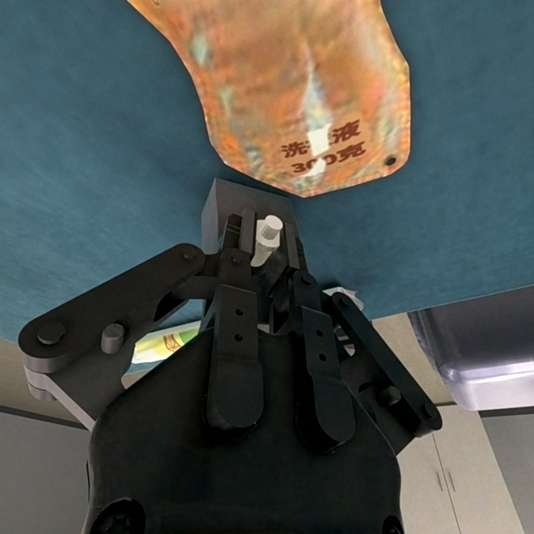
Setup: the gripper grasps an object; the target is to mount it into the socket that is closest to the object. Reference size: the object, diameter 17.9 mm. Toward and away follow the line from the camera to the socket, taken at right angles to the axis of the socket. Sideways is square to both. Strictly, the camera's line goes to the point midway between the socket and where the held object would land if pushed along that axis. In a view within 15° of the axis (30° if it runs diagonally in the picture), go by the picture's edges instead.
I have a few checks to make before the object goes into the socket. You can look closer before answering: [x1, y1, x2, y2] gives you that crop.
[190, 200, 290, 300]
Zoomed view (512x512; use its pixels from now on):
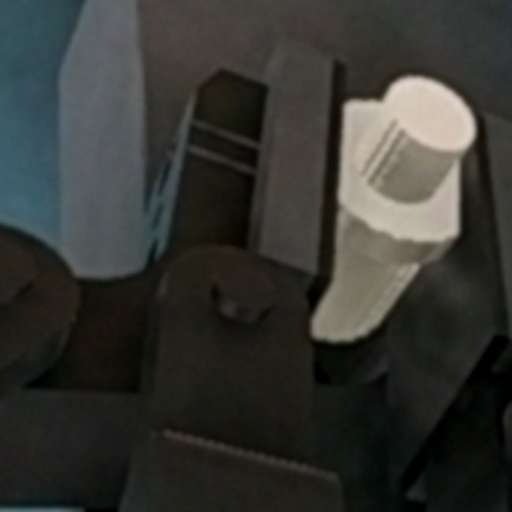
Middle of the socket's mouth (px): (320, 313)
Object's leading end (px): (318, 287)
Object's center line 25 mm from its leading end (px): (418, 133)
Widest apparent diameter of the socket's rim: 173 px
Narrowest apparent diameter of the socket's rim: 125 px
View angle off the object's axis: 44.3 deg
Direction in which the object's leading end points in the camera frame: [-0.42, 0.56, 0.72]
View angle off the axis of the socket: 43.9 deg
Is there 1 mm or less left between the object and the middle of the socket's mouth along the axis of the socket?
No
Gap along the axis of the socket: 3.2 mm
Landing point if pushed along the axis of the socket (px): (307, 304)
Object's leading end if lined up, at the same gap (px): (331, 296)
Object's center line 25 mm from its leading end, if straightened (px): (418, 132)
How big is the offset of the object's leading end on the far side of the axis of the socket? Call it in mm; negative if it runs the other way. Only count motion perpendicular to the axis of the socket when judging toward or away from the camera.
0.1
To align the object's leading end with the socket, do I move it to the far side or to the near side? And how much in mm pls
Near side, 0.1 mm
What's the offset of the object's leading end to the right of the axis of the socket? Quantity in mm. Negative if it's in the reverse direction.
-1.7
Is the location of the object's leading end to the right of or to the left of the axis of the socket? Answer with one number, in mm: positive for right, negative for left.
-1.7
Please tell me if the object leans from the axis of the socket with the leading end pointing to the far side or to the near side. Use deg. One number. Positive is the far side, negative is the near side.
0.4
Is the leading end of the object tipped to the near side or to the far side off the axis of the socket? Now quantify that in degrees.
Far side, 0.4 deg
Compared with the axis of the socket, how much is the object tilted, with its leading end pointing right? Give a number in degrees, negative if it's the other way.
-0.2
